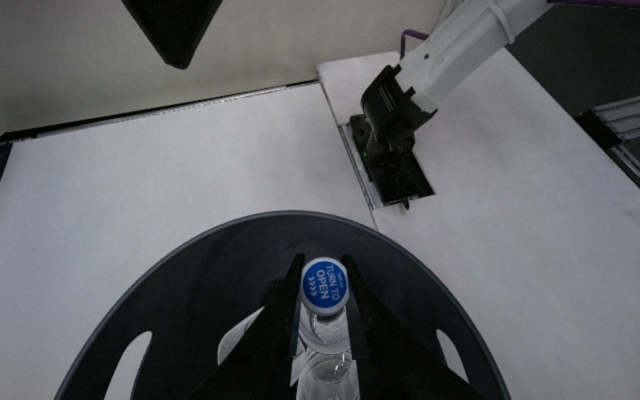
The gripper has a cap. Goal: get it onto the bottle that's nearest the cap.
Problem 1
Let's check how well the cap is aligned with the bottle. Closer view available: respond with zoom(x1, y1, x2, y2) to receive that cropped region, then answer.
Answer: zoom(250, 230, 410, 390)
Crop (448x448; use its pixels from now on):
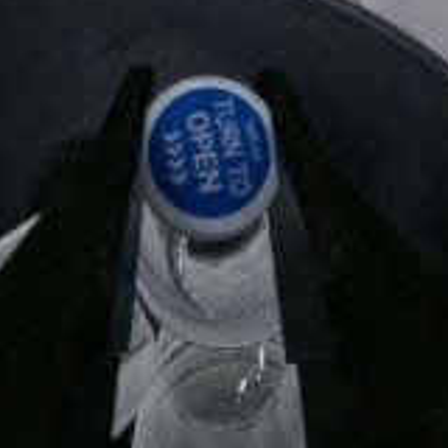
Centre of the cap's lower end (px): (207, 162)
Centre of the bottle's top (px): (233, 255)
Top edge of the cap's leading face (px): (206, 91)
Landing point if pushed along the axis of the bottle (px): (206, 161)
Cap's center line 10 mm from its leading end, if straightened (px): (208, 163)
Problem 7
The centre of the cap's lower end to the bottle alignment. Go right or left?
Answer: Right
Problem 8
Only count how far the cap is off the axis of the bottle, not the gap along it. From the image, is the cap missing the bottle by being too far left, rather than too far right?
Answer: Yes
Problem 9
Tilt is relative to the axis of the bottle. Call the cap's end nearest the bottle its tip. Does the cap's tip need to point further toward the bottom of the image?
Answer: No
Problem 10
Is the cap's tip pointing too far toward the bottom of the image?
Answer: Yes
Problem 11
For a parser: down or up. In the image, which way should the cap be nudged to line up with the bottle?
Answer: down
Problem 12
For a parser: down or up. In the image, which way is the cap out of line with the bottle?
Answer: up
